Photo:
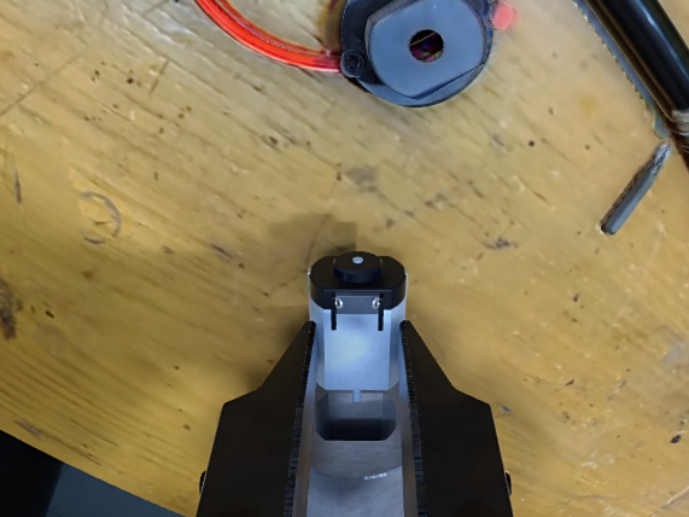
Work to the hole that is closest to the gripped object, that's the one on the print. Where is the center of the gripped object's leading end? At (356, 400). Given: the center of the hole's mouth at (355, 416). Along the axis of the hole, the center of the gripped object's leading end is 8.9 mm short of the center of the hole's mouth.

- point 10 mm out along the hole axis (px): (354, 387)
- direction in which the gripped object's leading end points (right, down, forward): [0.01, 0.90, 0.43]
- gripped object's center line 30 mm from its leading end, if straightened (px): (355, 296)
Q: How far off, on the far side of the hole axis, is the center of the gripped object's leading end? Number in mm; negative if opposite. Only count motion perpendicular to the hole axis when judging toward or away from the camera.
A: -3
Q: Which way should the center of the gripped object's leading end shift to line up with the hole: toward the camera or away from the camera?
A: away
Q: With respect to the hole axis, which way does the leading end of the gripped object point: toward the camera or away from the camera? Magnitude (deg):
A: toward, 7°
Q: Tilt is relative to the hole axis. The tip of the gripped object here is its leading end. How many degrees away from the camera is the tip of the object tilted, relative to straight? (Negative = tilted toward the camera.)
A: -7°
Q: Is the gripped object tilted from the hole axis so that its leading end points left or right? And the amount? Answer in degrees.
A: left, 1°
